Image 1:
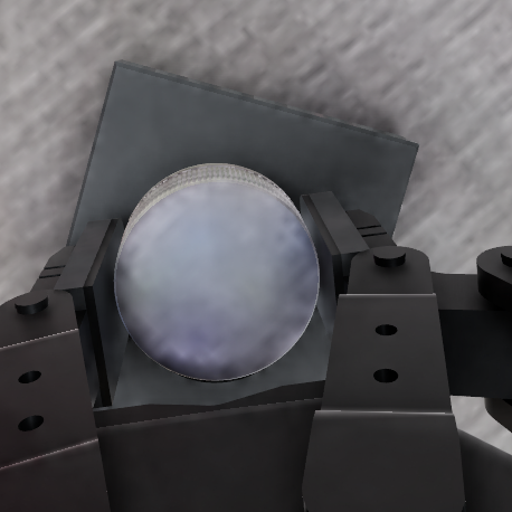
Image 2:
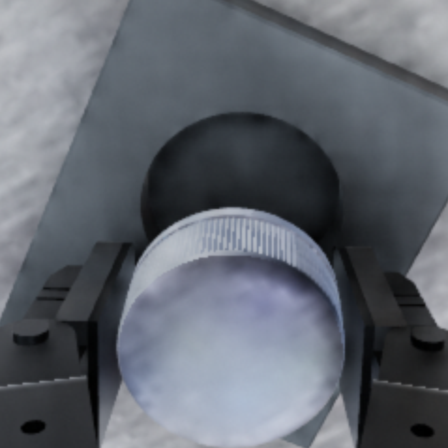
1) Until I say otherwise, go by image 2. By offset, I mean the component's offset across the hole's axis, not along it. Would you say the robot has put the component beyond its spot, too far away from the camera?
Yes
